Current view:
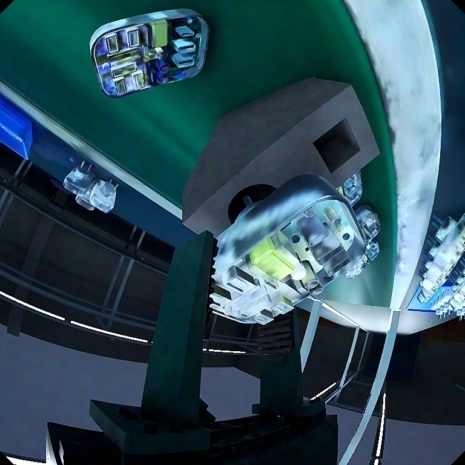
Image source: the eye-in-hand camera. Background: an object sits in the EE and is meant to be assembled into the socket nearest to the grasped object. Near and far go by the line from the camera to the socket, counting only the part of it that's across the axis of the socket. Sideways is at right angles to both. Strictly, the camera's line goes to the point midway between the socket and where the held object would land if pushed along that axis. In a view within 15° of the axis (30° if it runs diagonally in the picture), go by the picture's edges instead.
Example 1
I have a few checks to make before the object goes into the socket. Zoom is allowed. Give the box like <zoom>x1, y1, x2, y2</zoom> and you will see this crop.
<zoom>150, 130, 330, 310</zoom>
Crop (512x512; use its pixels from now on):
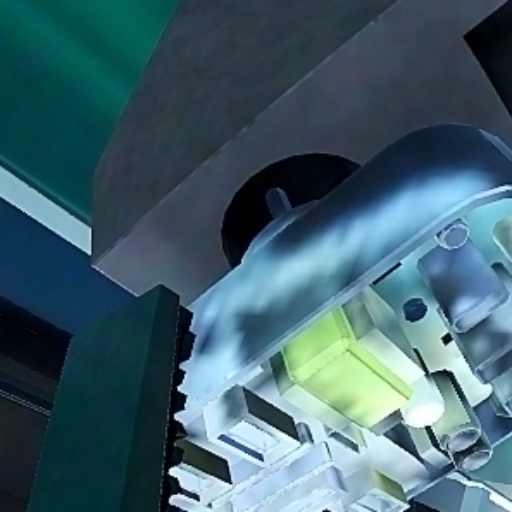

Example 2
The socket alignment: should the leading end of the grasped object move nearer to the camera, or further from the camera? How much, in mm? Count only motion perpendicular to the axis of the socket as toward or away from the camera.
4 mm further

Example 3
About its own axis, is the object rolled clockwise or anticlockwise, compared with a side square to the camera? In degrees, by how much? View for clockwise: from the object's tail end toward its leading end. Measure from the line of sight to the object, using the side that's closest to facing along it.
18 degrees anticlockwise

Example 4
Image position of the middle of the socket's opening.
(305, 228)

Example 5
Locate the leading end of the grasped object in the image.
(299, 217)

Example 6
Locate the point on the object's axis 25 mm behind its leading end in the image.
(330, 286)

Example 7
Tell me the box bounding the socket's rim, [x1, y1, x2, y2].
[220, 152, 385, 293]

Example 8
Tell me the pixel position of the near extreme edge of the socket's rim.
(275, 160)

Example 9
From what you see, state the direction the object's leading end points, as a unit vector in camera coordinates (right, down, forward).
[-0.17, -0.64, 0.75]

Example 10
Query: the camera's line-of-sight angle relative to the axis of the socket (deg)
38

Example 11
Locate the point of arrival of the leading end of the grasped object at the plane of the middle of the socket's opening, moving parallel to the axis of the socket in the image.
(298, 215)
